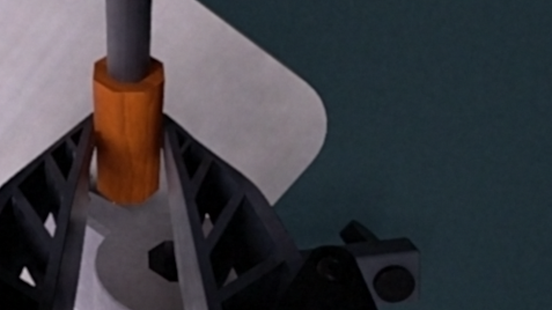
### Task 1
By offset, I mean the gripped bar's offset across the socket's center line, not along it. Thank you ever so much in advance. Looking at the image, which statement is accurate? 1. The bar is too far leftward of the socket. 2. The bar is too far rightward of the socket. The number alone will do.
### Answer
1
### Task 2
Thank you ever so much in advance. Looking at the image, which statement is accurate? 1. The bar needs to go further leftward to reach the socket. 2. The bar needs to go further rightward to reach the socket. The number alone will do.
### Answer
2
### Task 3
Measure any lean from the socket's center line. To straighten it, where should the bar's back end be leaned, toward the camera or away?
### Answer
It should be leaned away from the camera.
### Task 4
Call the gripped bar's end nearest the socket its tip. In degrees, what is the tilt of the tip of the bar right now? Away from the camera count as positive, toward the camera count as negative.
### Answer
+20°
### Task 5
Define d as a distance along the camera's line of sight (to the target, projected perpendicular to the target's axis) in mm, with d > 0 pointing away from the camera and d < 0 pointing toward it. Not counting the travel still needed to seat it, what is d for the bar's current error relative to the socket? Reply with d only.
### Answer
-3
